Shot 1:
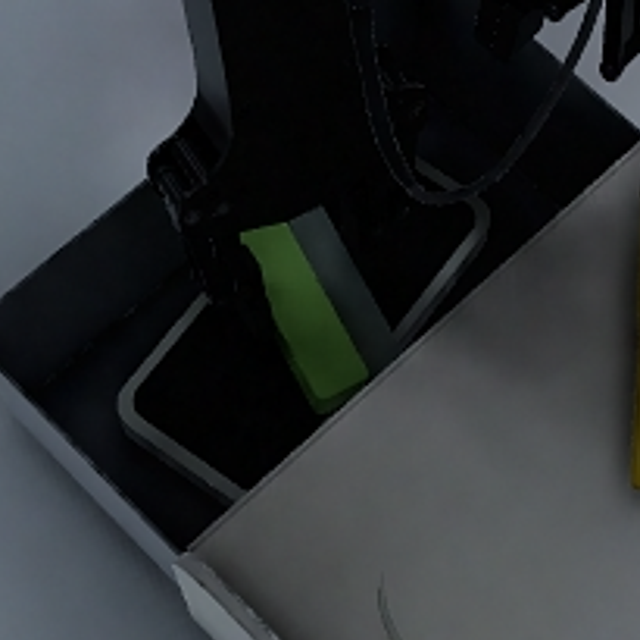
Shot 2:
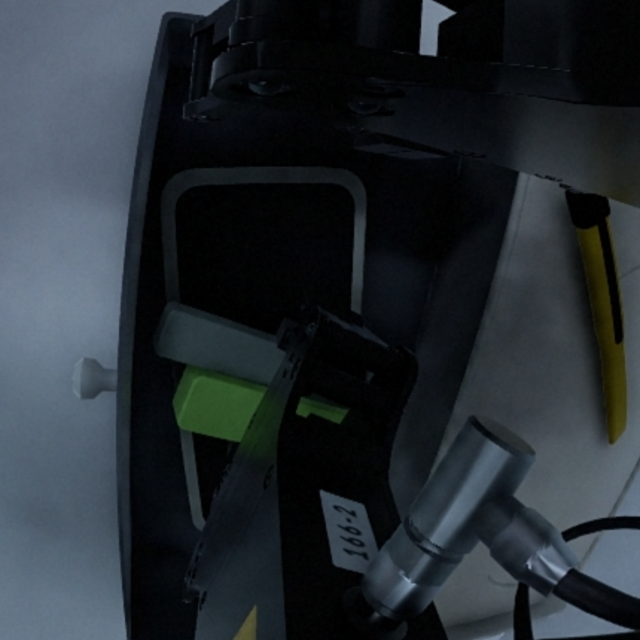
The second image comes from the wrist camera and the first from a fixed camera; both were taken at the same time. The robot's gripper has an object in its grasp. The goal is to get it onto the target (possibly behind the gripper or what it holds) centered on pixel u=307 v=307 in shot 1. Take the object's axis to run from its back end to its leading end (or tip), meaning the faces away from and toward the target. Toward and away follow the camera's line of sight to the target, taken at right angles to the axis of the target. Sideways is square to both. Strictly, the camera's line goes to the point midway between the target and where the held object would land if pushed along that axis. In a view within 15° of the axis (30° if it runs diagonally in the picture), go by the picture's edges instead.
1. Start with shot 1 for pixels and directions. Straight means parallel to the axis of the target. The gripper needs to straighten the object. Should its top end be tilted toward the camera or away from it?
away
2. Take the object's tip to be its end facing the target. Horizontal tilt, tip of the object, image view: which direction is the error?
Left
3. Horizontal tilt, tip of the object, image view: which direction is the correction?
Right
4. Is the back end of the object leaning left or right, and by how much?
Right, 2°
